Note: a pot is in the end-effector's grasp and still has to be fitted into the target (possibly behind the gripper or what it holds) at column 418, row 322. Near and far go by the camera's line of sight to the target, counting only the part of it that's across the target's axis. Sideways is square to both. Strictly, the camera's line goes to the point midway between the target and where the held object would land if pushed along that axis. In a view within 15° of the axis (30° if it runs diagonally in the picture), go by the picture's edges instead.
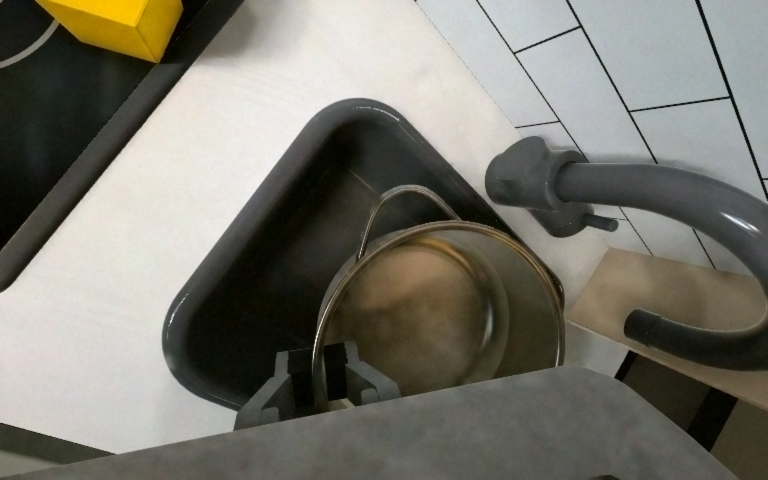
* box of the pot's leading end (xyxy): [329, 240, 485, 401]
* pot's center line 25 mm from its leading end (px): (427,336)
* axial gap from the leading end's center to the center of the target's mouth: 9.4 mm
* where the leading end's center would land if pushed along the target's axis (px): (404,316)
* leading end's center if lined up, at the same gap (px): (426,328)
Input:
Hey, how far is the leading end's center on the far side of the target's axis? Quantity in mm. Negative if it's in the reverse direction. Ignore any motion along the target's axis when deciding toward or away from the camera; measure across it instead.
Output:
-11.1
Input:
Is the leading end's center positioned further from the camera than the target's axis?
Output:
no
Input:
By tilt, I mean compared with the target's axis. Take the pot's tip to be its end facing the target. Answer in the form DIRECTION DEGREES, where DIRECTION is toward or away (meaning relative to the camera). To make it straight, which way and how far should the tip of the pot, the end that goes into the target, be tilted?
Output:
toward 12
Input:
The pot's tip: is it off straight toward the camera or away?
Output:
Away, by 12°.
